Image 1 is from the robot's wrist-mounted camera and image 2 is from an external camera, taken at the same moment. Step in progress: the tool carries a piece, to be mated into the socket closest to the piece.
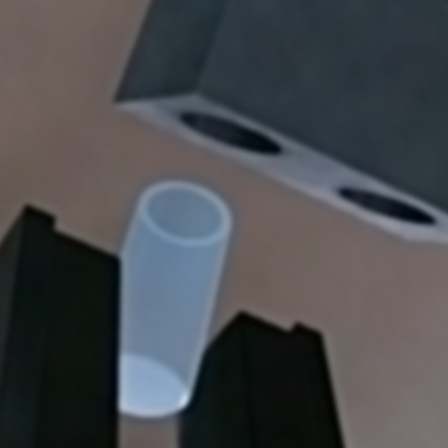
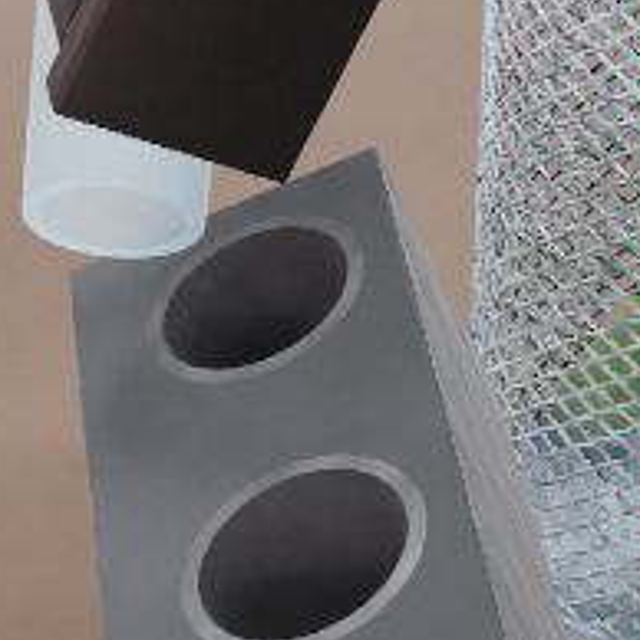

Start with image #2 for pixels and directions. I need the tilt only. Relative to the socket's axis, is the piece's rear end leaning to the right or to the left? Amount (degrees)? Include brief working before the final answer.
Leading end at [113, 217]
10 mm back along its center line: [123, 108]
If it were straight, that would be at [62, 130]
The difference has a component of 64.6 px to the right
At about 12.19 px/mm, that's 64.6 / 12.19 = 5.3 mm
Its rear end leans asin(5.3 / 10) = 32° that way, so its leading end points to the left
Answer: 32 degrees right
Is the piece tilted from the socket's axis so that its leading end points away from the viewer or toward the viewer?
Toward
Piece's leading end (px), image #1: [184, 214]
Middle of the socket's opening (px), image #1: [230, 134]
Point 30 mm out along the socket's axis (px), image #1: [167, 316]
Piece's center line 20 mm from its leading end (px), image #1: [156, 315]
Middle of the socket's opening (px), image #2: [254, 296]
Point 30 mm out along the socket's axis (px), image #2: [108, 34]
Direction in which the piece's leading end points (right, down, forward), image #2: [-0.09, 0.90, 0.43]
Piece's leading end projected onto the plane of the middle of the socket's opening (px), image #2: [179, 330]
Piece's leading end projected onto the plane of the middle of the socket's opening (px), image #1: [212, 136]
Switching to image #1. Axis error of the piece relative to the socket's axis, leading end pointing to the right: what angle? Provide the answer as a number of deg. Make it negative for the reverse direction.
-3
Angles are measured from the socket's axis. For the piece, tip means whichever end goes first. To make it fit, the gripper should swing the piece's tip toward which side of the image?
Right
